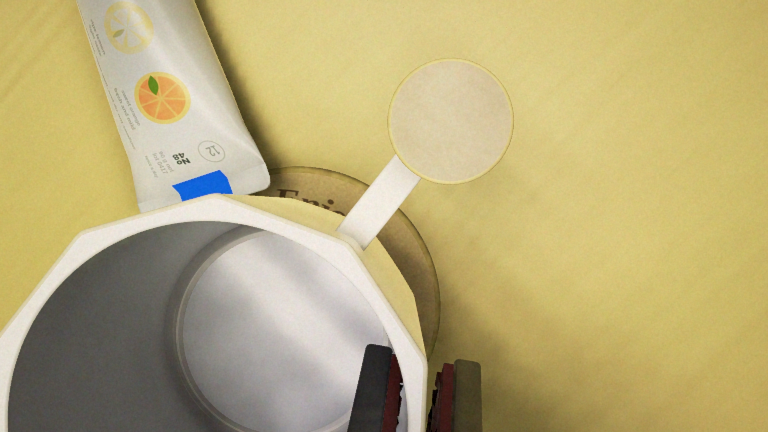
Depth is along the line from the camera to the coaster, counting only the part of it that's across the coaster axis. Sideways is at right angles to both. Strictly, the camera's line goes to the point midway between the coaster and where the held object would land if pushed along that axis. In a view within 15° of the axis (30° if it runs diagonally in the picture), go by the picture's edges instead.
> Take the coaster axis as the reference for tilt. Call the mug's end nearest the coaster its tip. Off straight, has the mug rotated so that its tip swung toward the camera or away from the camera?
Away from the camera
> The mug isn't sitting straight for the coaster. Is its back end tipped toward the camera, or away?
Toward
